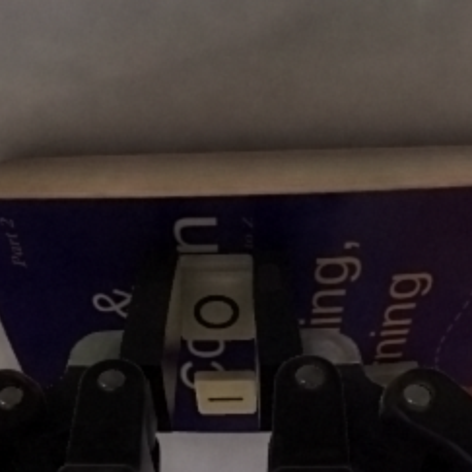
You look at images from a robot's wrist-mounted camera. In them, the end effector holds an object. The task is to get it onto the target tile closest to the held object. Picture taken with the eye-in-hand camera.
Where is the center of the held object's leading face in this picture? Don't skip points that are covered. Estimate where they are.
(217, 303)
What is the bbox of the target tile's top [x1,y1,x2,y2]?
[176, 263, 253, 318]
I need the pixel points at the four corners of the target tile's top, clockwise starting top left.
(176, 264), (253, 263), (253, 318), (182, 318)
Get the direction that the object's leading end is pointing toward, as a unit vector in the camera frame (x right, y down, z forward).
[0.07, -0.31, 0.95]
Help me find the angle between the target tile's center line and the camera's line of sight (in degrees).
42 degrees
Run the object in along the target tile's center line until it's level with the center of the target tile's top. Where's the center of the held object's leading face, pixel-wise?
(217, 298)
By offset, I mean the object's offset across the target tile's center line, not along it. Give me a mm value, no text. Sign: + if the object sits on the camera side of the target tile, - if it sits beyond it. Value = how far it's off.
-2
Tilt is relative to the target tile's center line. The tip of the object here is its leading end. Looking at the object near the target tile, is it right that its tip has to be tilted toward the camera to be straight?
Yes
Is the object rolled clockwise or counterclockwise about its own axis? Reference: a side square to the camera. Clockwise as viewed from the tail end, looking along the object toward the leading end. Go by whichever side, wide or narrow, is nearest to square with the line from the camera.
Counterclockwise
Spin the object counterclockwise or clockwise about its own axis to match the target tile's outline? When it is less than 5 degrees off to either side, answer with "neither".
neither
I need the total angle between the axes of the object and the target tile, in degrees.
10 degrees
